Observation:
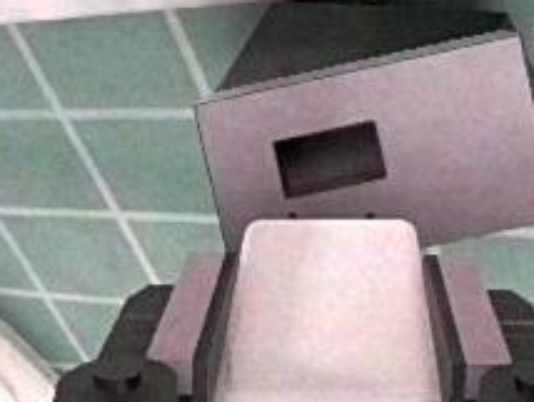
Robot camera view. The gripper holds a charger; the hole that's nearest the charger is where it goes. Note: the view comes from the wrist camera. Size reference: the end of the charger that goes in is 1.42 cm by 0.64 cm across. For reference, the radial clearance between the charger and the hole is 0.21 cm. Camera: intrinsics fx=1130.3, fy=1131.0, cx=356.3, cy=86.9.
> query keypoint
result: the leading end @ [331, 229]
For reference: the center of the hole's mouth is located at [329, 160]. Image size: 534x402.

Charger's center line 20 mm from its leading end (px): [330, 285]
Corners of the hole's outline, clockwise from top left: [271, 141], [374, 119], [387, 178], [284, 200]
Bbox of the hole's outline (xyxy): [271, 119, 387, 200]
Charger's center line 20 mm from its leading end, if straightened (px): [328, 255]

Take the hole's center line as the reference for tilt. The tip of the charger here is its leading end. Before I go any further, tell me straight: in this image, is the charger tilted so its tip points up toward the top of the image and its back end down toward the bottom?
Yes

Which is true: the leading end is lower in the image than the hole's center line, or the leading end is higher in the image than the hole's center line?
Lower

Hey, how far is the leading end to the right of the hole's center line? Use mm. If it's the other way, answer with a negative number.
0.5

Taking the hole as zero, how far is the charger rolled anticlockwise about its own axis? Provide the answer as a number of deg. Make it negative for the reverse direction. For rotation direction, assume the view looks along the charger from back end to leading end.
-13

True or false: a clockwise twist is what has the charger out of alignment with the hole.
True
